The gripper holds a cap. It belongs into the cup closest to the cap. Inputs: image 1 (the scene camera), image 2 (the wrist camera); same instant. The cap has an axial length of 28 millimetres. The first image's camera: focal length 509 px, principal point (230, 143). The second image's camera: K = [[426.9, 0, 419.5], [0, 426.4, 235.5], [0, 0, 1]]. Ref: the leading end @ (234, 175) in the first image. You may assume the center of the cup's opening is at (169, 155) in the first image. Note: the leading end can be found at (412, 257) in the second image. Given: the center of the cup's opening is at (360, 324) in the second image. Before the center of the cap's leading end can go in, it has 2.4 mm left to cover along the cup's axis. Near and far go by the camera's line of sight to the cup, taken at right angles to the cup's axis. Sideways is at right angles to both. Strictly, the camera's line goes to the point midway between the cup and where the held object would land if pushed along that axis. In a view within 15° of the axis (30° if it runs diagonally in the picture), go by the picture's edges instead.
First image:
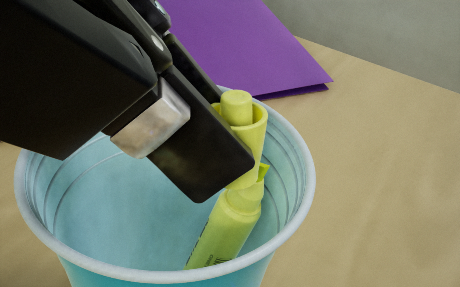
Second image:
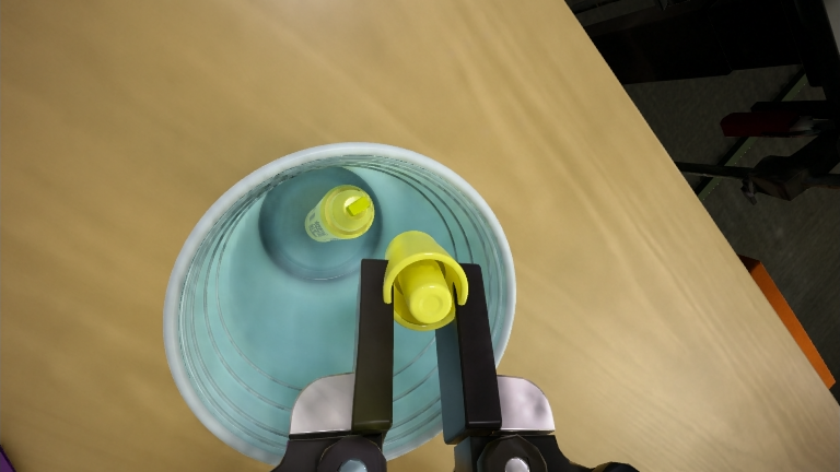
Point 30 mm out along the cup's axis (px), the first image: (170, 79)
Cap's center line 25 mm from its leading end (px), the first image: (236, 104)
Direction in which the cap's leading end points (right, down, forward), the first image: [-0.02, 0.85, 0.52]
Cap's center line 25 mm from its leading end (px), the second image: (428, 298)
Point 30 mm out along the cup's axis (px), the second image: (384, 389)
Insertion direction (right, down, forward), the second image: [-0.29, -0.26, 0.92]
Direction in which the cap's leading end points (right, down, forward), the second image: [-0.15, -0.30, 0.94]
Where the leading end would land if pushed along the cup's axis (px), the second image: (410, 254)
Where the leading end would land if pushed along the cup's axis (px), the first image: (233, 181)
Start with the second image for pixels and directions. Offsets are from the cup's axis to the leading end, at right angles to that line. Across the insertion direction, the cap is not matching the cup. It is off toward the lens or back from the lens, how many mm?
Toward the lens, 10.3 mm.
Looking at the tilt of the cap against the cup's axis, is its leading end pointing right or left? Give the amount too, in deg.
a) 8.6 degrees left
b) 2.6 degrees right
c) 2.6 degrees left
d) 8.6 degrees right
d
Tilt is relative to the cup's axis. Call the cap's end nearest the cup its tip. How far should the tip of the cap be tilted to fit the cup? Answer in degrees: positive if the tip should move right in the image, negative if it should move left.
-8.6°
